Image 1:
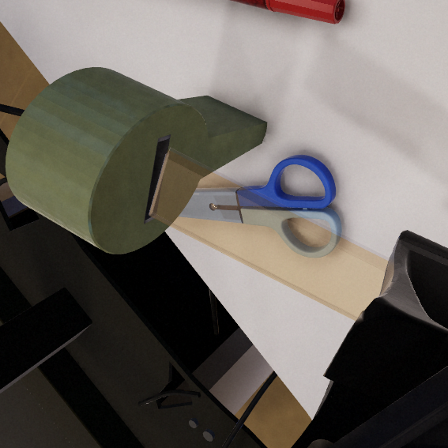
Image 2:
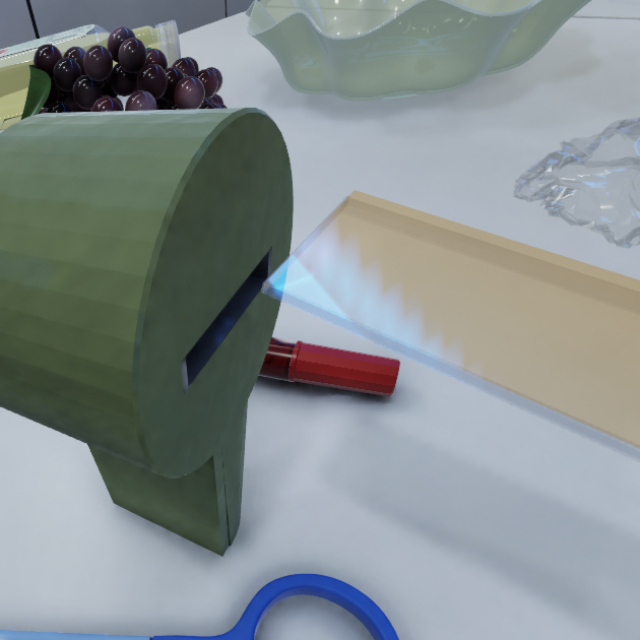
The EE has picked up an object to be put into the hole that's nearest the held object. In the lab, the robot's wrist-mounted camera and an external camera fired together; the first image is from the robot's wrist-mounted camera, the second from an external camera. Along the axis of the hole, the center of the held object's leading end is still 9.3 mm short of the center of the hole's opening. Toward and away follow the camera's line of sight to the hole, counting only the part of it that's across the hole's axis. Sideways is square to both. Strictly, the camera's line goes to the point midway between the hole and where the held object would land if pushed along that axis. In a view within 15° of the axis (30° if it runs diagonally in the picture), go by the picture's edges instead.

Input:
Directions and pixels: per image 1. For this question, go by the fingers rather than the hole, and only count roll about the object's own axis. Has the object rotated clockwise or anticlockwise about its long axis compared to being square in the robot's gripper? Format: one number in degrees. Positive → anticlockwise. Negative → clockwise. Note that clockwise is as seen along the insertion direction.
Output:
4
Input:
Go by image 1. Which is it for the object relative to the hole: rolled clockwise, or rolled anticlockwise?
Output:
anticlockwise
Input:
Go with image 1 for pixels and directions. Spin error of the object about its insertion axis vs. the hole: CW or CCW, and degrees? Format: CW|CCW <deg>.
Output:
CCW 4
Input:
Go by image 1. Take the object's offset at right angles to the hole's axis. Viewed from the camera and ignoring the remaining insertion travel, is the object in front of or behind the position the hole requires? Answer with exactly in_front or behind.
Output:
in_front
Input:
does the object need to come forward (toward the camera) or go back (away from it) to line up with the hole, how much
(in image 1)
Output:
back, 13.4 mm
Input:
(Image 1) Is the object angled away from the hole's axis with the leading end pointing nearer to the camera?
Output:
yes
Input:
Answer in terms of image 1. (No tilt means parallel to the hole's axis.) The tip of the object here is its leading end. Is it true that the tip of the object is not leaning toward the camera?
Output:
No
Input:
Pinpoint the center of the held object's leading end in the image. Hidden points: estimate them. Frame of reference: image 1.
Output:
(158, 182)
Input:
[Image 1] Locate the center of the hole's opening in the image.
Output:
(156, 180)
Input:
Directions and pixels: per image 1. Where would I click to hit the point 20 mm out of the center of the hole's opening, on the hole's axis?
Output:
(201, 203)
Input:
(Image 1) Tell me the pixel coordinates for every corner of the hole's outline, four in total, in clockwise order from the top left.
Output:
(158, 142), (169, 138), (155, 214), (144, 220)
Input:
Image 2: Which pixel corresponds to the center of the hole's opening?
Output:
(232, 313)
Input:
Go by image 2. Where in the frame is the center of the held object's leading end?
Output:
(310, 236)
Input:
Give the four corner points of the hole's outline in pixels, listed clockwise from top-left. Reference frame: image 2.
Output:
(269, 251), (267, 279), (188, 386), (185, 357)
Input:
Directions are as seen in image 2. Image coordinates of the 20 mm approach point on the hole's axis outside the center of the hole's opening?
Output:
(359, 339)
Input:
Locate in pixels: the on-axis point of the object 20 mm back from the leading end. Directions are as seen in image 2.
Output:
(449, 289)
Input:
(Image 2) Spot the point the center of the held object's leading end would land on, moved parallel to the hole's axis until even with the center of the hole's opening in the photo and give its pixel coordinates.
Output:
(251, 230)
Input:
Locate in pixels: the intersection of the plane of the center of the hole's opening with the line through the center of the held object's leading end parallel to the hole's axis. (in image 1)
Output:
(137, 171)
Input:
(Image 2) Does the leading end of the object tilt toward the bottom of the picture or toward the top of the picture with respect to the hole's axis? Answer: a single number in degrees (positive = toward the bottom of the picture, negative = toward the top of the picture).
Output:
-13
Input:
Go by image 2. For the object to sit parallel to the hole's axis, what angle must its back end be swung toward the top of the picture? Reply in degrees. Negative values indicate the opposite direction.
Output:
13
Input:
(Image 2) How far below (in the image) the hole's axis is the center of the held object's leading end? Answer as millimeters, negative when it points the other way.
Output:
-13.4
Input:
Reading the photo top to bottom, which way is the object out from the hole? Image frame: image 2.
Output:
Toward the top
